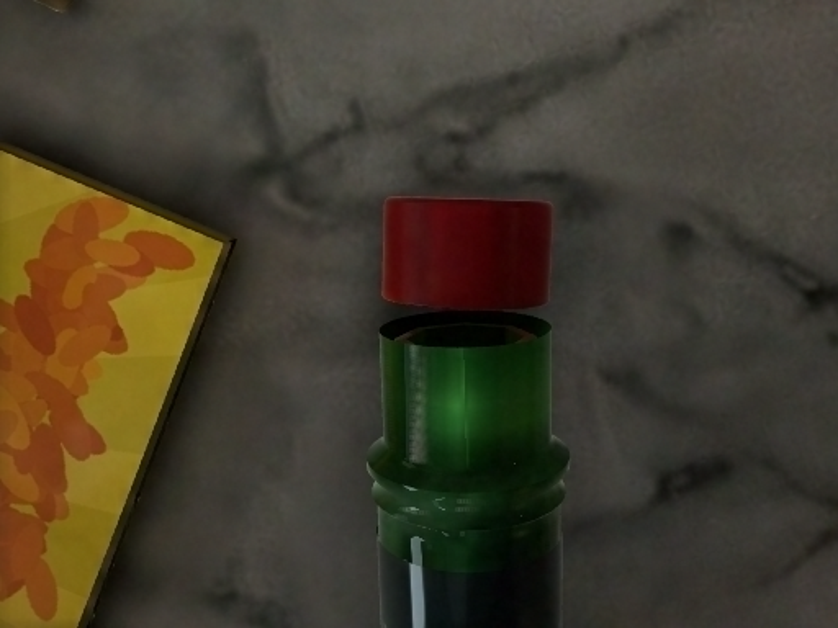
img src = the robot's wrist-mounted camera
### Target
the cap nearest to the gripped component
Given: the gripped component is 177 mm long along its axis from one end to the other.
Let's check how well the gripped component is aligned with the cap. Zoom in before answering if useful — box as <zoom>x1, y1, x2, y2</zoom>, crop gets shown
<zoom>280, 128, 780, 628</zoom>
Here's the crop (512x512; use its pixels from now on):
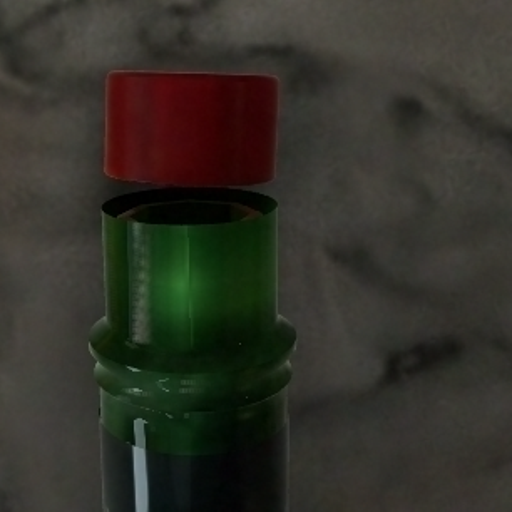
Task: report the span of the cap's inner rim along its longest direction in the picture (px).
165
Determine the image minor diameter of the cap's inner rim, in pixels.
20
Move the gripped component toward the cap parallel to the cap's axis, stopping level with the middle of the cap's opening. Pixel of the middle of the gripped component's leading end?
x=189, y=183
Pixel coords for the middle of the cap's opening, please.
x=189, y=174
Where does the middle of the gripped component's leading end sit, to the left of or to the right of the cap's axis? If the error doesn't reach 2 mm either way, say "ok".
ok
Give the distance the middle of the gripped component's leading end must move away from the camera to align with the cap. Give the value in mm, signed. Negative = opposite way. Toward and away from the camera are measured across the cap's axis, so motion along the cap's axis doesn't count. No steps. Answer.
9.0
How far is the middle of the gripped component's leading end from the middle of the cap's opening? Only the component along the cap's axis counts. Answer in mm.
2.7 mm
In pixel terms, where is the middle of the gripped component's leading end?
x=189, y=204
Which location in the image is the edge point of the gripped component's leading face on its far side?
x=189, y=186
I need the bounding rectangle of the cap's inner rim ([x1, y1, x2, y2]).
[107, 165, 272, 186]
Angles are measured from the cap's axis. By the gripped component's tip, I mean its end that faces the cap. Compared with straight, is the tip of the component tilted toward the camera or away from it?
The tip is tilted 4° toward the camera.
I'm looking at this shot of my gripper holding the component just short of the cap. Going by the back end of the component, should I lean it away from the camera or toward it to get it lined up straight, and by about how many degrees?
Toward the camera, 4°
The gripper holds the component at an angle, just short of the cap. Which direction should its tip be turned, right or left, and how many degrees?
Right, 3 degrees
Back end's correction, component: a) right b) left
b
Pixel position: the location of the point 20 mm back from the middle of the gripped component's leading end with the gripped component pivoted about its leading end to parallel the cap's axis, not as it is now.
x=183, y=355
